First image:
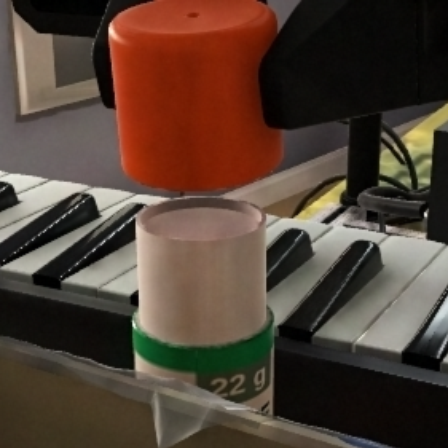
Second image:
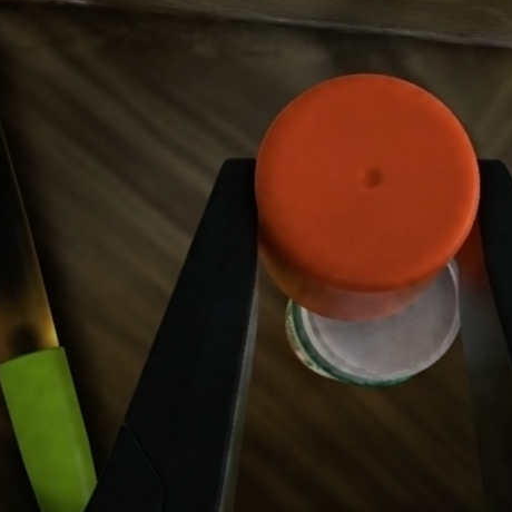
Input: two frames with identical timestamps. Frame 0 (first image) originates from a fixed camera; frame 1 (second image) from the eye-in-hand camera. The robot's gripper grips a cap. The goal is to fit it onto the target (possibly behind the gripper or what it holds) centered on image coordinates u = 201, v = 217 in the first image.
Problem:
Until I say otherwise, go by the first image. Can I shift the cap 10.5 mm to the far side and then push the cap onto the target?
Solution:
No. Tilt the cap's back end 2.9° right and 5.4° to the far side, pivoting on its leading end. Then make that move, and push it straight on.
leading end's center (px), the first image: (202, 159)
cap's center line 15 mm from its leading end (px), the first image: (196, 68)
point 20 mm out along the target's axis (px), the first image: (198, 104)
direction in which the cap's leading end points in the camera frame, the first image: [0.06, 0.87, 0.49]
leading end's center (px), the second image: (353, 224)
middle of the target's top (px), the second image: (385, 298)
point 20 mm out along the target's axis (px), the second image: (402, 289)
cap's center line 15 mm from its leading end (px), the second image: (363, 195)
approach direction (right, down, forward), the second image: [-0.07, 0.15, 0.99]
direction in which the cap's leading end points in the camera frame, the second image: [-0.07, 0.26, 0.96]
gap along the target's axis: 13.7 mm
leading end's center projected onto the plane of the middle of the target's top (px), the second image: (346, 235)
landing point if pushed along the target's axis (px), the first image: (204, 238)
